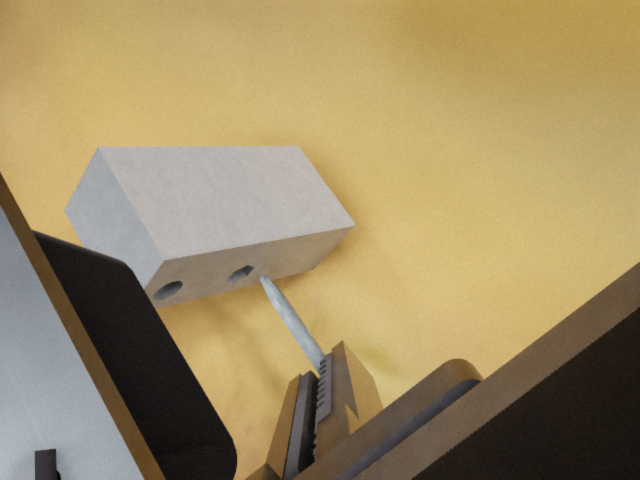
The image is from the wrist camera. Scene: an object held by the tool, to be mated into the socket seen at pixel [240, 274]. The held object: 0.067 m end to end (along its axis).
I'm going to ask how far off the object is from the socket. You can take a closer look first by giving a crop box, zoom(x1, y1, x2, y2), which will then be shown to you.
zoom(180, 230, 310, 360)
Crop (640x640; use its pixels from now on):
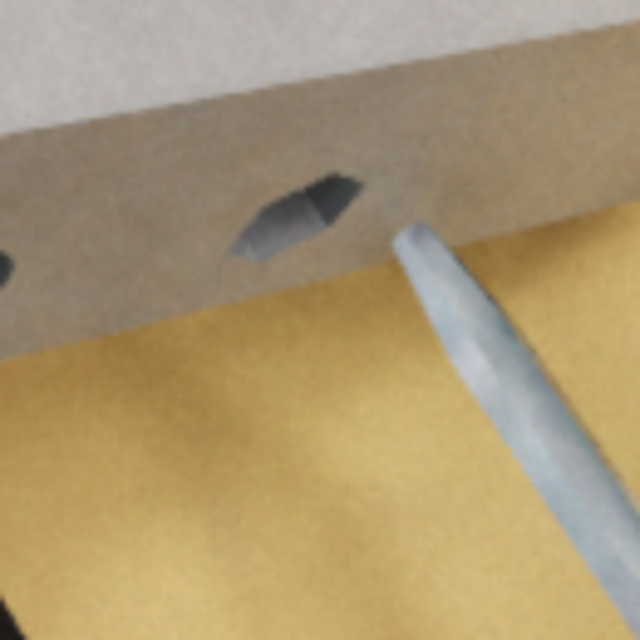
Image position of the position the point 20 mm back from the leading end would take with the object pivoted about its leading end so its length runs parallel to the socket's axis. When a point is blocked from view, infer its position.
[602, 530]
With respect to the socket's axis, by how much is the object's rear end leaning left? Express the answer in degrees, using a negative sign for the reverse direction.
-1.2
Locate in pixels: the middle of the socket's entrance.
[296, 218]
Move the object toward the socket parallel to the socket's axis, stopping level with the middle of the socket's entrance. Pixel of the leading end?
[396, 211]
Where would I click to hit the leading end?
[410, 234]
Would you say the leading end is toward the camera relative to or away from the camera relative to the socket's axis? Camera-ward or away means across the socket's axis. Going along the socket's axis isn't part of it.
Away
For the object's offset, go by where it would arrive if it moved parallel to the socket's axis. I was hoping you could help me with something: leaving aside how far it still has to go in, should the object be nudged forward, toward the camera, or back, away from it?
forward
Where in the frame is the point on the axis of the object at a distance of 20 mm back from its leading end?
[605, 519]
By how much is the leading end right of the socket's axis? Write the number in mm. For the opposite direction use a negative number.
+4.8
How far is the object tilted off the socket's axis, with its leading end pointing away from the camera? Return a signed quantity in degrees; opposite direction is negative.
+4.8
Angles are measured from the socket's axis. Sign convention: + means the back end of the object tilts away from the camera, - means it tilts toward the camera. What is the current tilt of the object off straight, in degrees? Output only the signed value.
-4.8
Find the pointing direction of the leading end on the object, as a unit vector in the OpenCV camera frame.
[-0.55, -0.74, 0.39]
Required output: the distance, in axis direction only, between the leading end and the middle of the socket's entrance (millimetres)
1.6 mm
